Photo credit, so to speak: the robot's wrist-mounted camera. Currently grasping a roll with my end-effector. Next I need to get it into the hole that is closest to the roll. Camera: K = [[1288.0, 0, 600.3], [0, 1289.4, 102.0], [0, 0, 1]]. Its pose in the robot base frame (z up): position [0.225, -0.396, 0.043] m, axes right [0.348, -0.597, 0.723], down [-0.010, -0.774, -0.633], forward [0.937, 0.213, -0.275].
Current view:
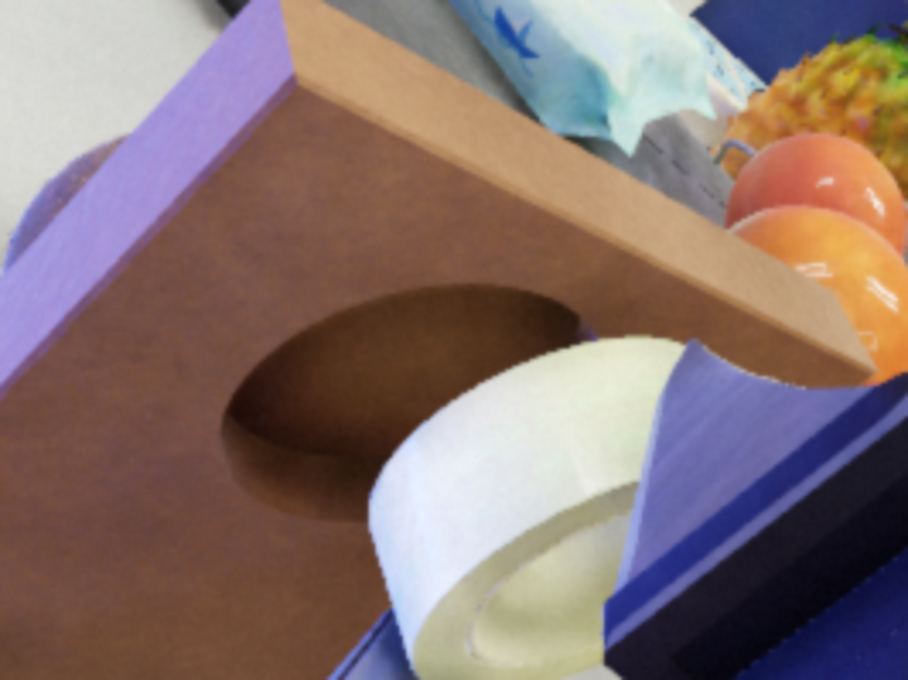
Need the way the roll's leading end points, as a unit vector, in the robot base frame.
[0.47, 0.88, -0.05]

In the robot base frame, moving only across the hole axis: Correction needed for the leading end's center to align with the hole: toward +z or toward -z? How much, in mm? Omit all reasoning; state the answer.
-z, 11.9 mm

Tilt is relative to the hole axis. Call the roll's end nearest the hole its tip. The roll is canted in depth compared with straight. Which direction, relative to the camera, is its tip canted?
Toward the camera

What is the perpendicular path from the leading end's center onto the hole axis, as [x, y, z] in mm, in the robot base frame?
[-6.2, 4.3, -11.9]
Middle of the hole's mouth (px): x=419, y=411
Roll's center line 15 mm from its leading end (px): x=597, y=562
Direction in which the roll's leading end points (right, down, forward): [-0.39, -0.66, 0.64]
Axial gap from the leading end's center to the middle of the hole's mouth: 12.3 mm
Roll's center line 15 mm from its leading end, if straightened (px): x=584, y=564
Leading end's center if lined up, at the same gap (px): x=439, y=494
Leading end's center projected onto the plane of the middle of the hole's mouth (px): x=524, y=375
